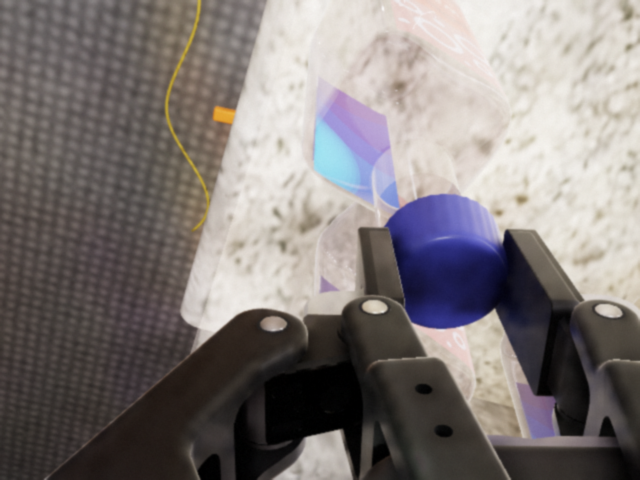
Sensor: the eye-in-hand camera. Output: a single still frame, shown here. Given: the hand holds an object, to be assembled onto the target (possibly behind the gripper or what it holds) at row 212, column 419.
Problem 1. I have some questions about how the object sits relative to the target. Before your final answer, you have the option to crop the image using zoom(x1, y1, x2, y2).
zoom(300, 50, 540, 290)
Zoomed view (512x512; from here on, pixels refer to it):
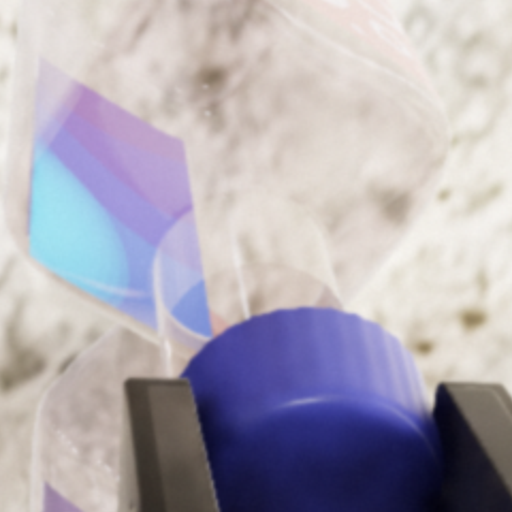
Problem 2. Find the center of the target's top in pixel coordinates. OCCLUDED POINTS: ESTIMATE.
[255, 346]
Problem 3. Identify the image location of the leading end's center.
[296, 415]
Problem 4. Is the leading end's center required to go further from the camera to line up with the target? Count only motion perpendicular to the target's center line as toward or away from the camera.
yes
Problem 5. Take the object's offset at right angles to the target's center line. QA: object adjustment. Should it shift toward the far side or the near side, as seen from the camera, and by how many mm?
Far side, 4.3 mm
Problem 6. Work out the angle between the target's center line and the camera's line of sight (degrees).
33
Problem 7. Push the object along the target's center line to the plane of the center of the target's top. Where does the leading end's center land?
[274, 314]
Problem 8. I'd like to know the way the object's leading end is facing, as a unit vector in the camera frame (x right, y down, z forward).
[0.01, -0.59, 0.81]
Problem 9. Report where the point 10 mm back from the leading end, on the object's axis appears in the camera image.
[307, 466]
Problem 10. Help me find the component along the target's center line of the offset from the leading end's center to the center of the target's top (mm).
23.8
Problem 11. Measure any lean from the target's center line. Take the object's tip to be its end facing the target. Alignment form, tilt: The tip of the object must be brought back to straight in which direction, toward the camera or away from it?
The tip must be brought back 2° away from the camera.
